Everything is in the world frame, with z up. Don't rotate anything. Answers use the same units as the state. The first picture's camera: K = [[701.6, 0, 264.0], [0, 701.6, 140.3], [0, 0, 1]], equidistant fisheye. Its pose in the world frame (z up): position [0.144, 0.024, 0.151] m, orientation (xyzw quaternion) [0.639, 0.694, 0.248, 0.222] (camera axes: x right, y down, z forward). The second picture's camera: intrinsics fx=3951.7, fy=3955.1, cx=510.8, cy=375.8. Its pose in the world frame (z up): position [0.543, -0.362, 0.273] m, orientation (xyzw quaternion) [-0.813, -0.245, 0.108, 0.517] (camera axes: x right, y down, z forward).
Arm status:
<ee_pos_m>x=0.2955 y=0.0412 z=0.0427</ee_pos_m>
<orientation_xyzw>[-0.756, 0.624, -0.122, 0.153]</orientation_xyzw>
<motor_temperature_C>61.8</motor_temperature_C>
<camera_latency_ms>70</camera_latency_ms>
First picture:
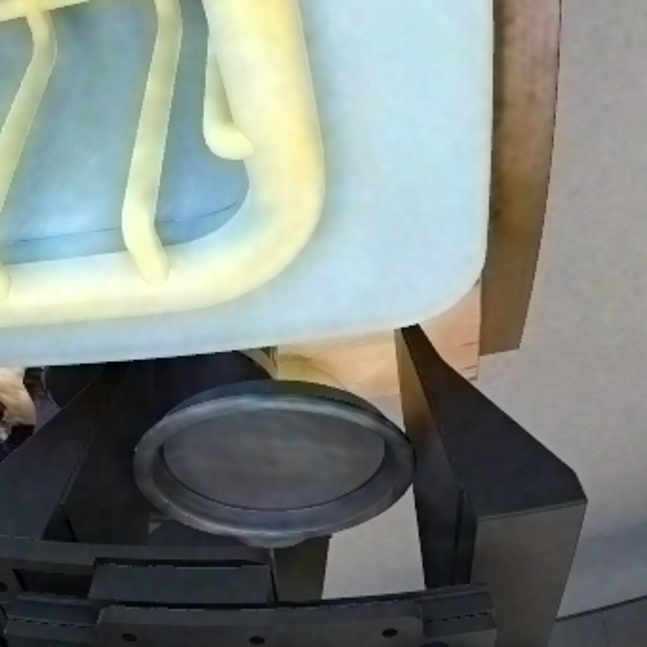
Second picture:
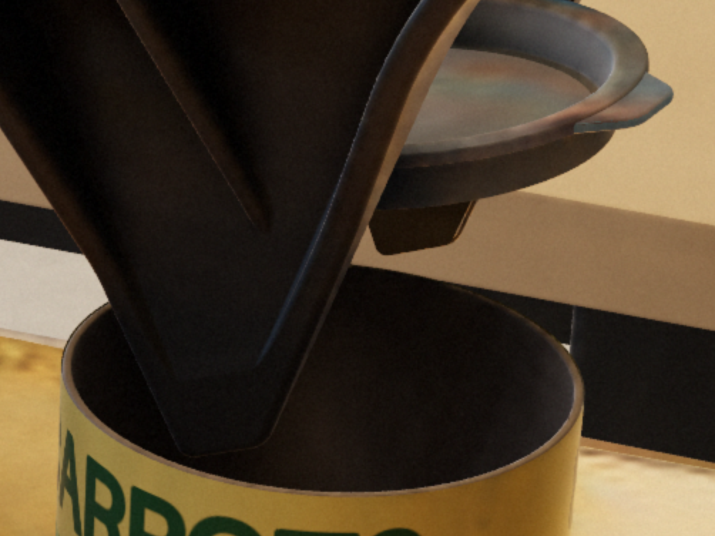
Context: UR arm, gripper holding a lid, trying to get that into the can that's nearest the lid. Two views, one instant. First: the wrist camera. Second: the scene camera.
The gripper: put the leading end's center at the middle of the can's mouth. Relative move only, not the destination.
x=0.0108 y=-0.0297 z=-0.0202
